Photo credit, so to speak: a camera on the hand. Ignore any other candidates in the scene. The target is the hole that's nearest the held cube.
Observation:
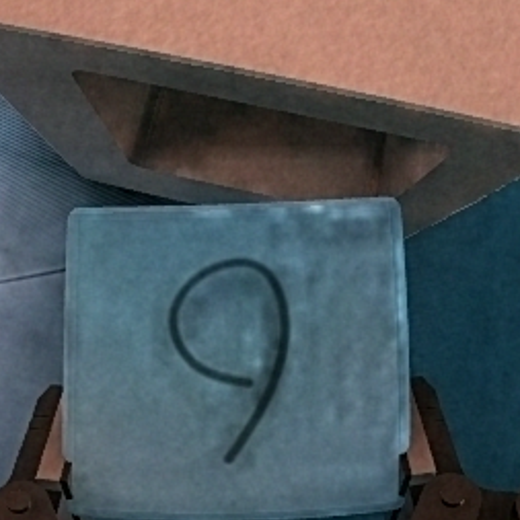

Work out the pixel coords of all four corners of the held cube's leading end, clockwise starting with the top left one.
(65, 206), (403, 193), (344, 224), (126, 232)

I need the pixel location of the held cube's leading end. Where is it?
(235, 219)

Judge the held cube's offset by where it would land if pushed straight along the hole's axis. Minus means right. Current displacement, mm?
1.5 mm

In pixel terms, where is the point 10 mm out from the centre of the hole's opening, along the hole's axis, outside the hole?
(246, 200)

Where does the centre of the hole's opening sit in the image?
(255, 159)

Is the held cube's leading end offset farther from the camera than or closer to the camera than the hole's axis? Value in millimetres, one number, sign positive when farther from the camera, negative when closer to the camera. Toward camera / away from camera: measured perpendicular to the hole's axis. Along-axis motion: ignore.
17.8

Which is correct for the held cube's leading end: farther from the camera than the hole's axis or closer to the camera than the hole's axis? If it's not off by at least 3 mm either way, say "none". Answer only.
Farther

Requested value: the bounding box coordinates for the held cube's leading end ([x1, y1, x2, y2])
[65, 193, 403, 232]

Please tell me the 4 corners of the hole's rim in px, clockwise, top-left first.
(66, 67), (459, 147), (372, 216), (130, 165)

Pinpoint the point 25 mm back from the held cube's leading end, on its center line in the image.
(237, 316)

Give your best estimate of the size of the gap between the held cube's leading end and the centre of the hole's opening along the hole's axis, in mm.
11.9

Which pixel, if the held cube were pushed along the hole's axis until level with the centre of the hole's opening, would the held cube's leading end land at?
(245, 175)

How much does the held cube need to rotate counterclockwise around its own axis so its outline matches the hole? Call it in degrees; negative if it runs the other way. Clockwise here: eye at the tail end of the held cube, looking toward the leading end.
0

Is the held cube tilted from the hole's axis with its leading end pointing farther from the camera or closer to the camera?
Closer

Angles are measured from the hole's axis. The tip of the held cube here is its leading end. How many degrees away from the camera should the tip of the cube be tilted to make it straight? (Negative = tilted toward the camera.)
3°

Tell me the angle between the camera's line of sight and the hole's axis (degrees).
75

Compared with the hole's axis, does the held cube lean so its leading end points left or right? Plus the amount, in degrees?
15 degrees left

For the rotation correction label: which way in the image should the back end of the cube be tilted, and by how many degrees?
Left, 15°
